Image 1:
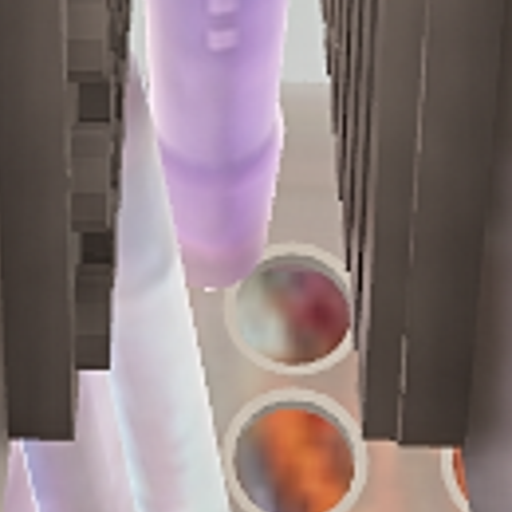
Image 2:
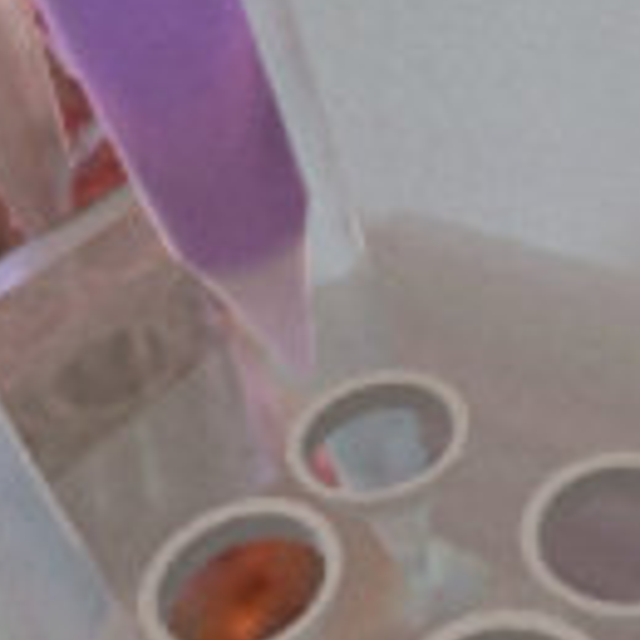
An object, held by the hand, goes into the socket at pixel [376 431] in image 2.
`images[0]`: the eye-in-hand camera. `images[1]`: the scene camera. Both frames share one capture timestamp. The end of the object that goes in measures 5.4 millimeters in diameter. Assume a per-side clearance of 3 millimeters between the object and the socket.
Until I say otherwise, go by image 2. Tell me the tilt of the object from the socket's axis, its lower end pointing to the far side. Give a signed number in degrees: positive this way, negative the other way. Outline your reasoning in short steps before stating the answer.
Lower end at (306,377)
30 mm back along its center line: (157,34)
If it were straight, that would be at (189,11)
The difference has a component of 12.1 px to the near side
At about 5.77 px/mm, that's 12.1 / 5.77 = 2.1 mm
Its tail end leans asin(2.1 / 30) = 4° that way, so its lower end points to the far side
Answer: 4
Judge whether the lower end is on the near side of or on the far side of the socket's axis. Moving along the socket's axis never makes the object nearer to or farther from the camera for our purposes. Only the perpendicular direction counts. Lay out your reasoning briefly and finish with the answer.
Image 2: lower end at (306,377), socket at (376,431)
Image 1: lower end at (209,284), socket at (293,307)
Let g be the gap along the axis, d the offset away from image 2's camera, and s the offset to the right in image 2
s ≈ -3.9 mm
In image 2 it looks 5.6 mm out along the axis: 0.75 g + 0.66 d + 0.02 s = 5.6
In image 1 it looks -8.4 mm across the axis (right is positive): -0.82 d + 0.57 s = -8.4
Solving: g = 0.9 mm, d = 7.5 mm
Answer: Far side
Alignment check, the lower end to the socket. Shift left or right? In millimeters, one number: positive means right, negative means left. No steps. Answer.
3.9
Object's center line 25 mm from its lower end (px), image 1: (211,202)
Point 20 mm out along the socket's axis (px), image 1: (301,225)
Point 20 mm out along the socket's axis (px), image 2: (312,201)
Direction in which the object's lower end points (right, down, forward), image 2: [0.22, 0.70, 0.68]
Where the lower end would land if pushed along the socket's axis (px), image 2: (309,385)
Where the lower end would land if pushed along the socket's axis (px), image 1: (209,287)
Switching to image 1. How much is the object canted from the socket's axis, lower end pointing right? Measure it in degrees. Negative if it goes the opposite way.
-1
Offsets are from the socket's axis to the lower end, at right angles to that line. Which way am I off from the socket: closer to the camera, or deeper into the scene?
Deeper into the scene.
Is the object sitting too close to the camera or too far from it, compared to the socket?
Too far
